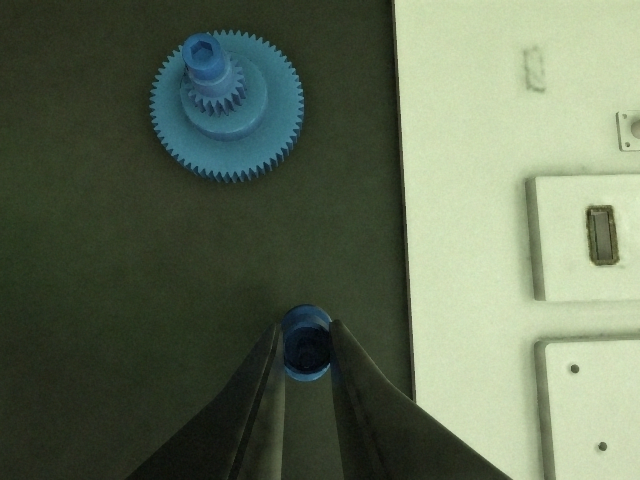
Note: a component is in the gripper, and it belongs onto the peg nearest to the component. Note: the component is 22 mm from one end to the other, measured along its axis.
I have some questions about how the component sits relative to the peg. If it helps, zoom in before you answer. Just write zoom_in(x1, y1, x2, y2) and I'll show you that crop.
zoom_in(240, 250, 430, 440)
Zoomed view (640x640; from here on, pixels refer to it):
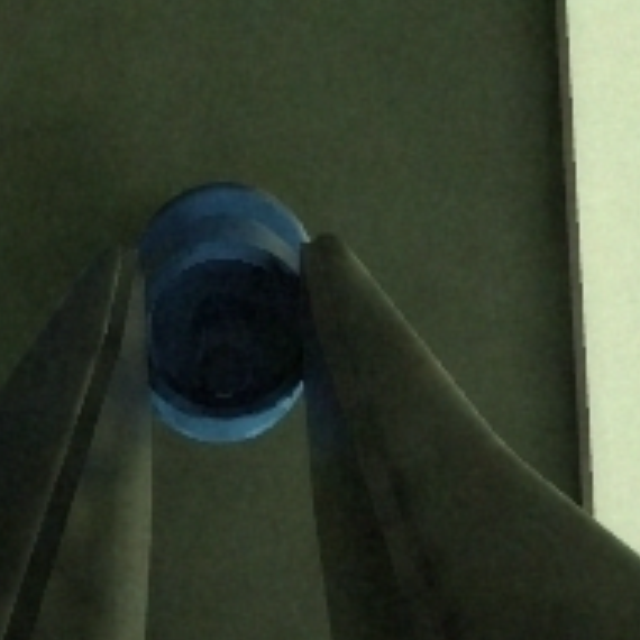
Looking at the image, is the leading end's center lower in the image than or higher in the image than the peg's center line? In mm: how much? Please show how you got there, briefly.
Leading end at x=223, y=268, peg at x=221, y=351
Gap along the axis ≈ 16.4 mm
Pushed straight on, it lands at x=221, y=253
Its miss has a component of 98.5 px up in the image
Scale that way ≈ 11.33 px/mm
Offset = 98.5 / 11.33 = 8.7 mm
Answer: higher, 8.7 mm
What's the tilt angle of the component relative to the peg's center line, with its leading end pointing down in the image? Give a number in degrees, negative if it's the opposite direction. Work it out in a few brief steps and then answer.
Leading end at x=223, y=268
20 mm back along its center line: x=224, y=360
If it were straight, that would be at x=227, y=293
The difference has a component of 68.1 px down in the image
At about 15.23 px/mm, that's 68.1 / 15.23 = 4.5 mm
Its tail end leans asin(4.5 / 20) = 13° that way, so its leading end points up in the image
Answer: -13
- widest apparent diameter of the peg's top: 182 px
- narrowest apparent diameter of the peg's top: 177 px
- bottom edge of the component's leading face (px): x=223, y=355
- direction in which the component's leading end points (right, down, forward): [-0.03, -0.12, 0.99]
